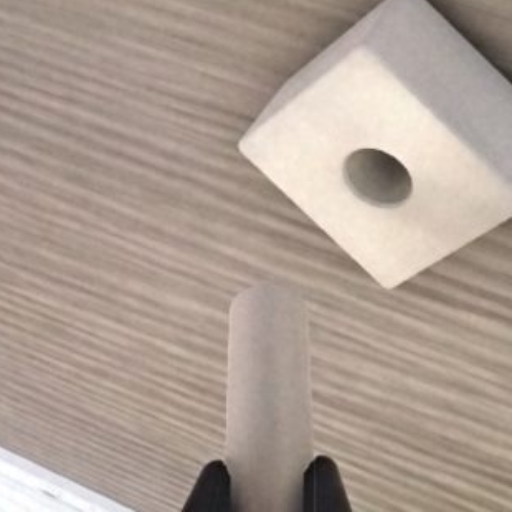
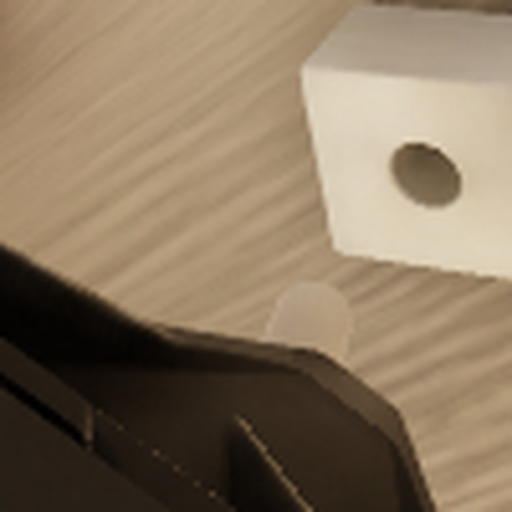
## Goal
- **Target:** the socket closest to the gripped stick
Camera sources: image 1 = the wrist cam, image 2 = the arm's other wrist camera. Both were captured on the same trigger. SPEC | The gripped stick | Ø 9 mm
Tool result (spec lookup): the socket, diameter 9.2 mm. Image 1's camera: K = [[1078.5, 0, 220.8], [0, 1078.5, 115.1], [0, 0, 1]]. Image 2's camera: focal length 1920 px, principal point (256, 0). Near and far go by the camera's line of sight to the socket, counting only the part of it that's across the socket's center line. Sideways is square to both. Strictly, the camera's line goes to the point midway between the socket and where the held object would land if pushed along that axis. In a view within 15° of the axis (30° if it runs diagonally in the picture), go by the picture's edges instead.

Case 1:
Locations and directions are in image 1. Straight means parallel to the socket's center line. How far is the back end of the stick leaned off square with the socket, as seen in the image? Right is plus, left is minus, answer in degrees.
24°

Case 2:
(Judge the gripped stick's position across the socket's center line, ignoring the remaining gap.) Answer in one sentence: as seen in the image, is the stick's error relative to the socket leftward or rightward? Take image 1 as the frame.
Its error is leftward.

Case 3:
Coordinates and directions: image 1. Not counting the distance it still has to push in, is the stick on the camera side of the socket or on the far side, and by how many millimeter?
On the far side, 1 mm.

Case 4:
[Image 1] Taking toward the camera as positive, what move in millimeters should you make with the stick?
1 mm
